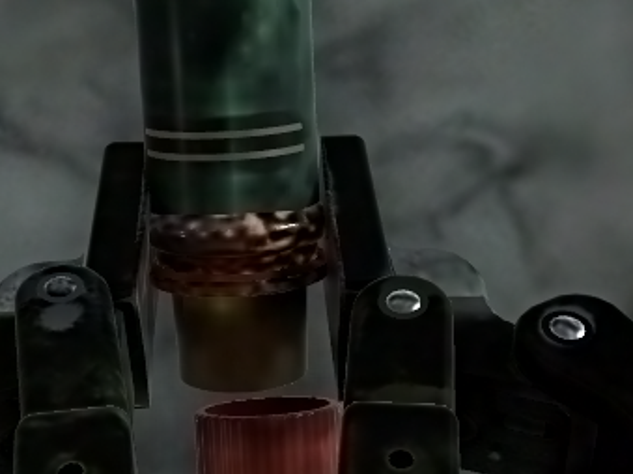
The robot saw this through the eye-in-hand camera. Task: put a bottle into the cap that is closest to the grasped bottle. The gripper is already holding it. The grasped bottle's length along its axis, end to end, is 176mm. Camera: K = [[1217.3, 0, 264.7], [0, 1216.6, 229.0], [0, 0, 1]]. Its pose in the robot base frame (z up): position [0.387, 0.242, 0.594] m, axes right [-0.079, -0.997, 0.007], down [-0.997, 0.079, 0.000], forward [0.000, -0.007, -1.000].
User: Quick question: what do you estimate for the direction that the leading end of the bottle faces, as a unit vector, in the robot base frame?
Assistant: [-0.98, 0.03, -0.21]
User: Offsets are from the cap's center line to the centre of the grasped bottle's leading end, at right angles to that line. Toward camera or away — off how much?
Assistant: 12.0 mm toward the camera.
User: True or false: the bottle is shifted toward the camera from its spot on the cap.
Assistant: True
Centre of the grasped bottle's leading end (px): (243, 372)
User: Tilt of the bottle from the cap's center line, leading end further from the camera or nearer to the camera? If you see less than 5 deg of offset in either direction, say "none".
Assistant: Further
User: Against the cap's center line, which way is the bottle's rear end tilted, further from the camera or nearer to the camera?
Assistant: Nearer
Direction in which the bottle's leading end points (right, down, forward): [0.05, 0.98, 0.21]
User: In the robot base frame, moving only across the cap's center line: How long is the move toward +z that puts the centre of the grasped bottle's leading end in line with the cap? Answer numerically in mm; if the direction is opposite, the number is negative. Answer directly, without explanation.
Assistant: -12.0
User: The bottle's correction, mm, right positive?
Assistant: 3.3 mm
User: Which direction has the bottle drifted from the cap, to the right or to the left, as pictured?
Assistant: It has drifted to the left.
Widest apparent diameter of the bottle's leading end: 128 px
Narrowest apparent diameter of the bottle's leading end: 41 px
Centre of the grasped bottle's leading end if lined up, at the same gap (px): (264, 362)
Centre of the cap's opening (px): (267, 406)
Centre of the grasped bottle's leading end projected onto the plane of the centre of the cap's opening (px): (246, 419)
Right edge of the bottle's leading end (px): (307, 369)
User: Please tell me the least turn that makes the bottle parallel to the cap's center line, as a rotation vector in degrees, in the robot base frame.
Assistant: [0, 12, 0]
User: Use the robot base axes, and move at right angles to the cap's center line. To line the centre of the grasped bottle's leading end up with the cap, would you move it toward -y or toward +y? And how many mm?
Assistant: -y, 3.2 mm
